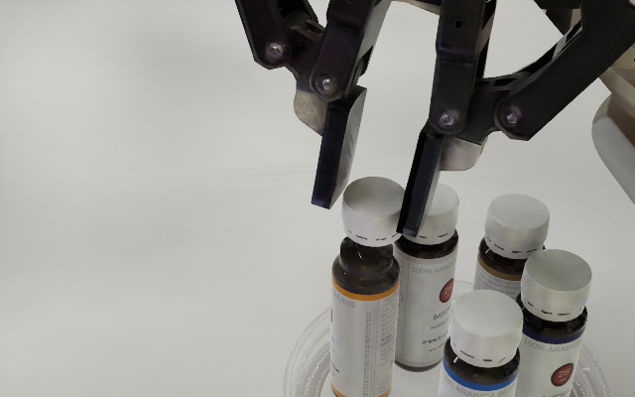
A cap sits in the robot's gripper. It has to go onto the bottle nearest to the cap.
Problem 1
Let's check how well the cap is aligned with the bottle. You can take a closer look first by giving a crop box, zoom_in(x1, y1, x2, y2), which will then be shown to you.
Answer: zoom_in(320, 150, 450, 280)
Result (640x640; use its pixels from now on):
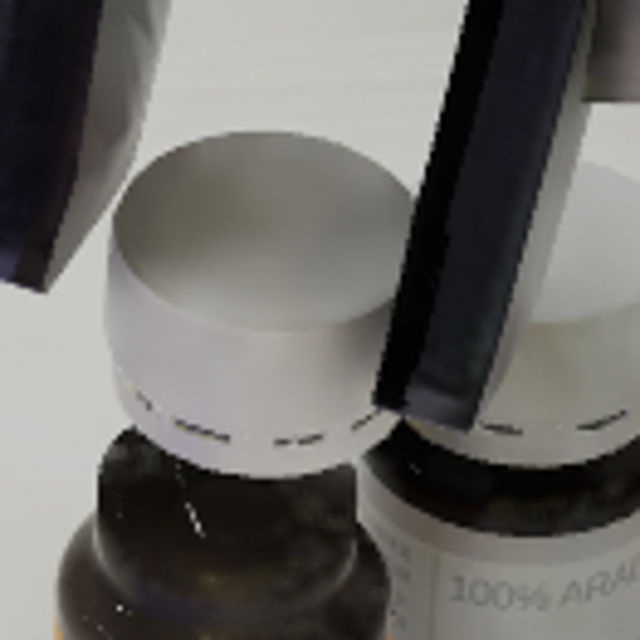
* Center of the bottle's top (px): (227, 481)
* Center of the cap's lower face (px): (260, 375)
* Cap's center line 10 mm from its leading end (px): (267, 265)
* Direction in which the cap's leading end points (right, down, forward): [-0.01, 0.76, 0.65]
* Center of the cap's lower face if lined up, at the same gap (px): (231, 385)
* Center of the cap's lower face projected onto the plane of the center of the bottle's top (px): (256, 471)

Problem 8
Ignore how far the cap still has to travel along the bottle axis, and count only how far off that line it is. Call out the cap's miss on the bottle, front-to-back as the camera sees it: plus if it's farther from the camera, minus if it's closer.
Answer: +1 mm

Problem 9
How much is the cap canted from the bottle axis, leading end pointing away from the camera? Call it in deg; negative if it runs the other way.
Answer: 4

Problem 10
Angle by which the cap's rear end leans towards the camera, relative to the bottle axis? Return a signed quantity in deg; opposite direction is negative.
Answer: 4

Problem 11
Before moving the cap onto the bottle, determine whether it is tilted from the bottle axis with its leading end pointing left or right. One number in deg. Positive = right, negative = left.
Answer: -1
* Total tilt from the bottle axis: 4 deg
